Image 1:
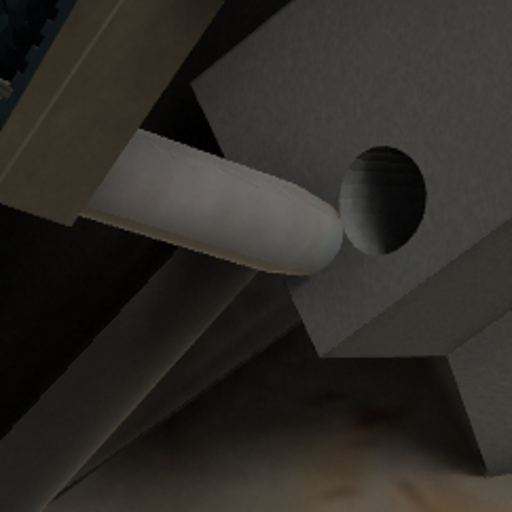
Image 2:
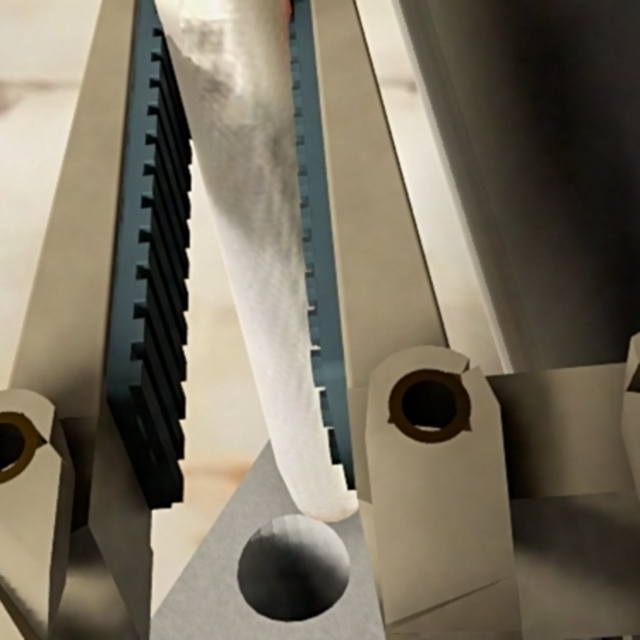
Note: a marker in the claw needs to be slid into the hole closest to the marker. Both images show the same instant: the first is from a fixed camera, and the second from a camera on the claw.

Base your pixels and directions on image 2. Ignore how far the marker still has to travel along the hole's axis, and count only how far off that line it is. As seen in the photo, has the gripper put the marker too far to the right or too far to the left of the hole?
It has put it too far to the right.
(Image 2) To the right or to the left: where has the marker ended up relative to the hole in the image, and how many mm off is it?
To the right, 8.0 mm
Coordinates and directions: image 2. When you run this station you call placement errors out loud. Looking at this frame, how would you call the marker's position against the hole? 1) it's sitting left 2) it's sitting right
2
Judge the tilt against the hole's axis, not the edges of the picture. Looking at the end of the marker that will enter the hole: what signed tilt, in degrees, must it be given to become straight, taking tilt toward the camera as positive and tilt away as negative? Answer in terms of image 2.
9.5°
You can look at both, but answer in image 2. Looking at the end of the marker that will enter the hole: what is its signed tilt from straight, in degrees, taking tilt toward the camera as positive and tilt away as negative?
-9.5°
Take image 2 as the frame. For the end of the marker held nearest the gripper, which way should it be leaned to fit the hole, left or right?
right
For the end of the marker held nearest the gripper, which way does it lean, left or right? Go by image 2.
left
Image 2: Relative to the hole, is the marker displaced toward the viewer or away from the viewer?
Away from the viewer
